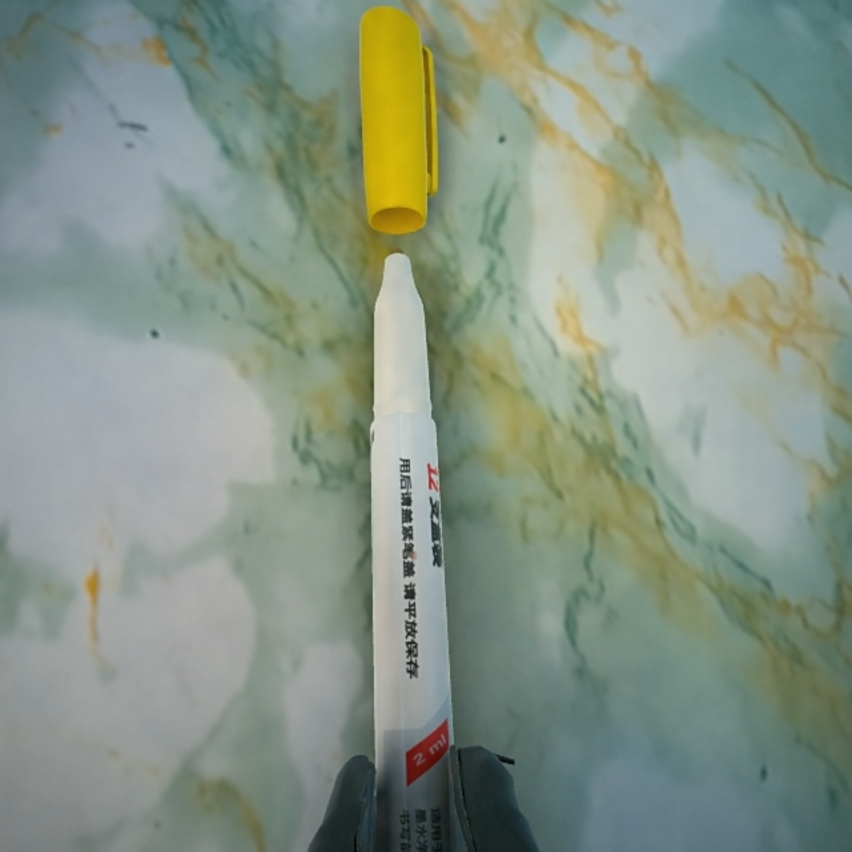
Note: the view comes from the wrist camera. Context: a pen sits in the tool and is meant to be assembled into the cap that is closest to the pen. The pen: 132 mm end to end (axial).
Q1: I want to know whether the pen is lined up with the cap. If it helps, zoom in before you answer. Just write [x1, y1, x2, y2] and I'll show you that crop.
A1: [220, 120, 550, 450]
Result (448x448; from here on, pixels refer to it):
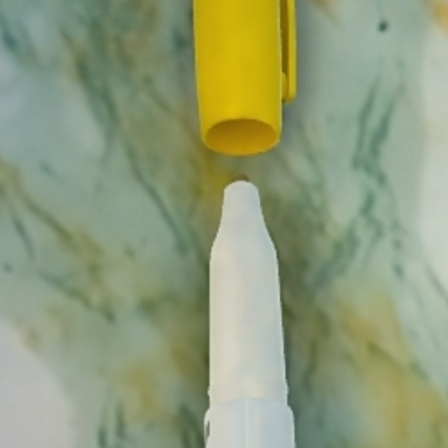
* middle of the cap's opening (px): (241, 137)
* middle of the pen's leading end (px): (240, 173)
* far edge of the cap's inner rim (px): (241, 154)
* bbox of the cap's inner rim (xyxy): [206, 118, 276, 154]
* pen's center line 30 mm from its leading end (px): (248, 392)
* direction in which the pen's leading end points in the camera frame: [-0.04, -0.92, 0.38]
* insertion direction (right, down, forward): [-0.04, -0.97, 0.25]
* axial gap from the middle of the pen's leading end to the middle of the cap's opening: 8.5 mm
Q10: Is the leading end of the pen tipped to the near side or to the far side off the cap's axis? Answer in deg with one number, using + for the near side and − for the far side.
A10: -8
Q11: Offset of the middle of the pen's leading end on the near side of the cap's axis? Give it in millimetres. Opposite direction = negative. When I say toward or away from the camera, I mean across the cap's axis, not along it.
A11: +6.1
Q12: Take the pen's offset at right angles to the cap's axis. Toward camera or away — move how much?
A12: 6.1 mm away from the camera.
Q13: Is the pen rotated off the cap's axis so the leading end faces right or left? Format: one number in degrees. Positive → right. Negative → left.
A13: 0
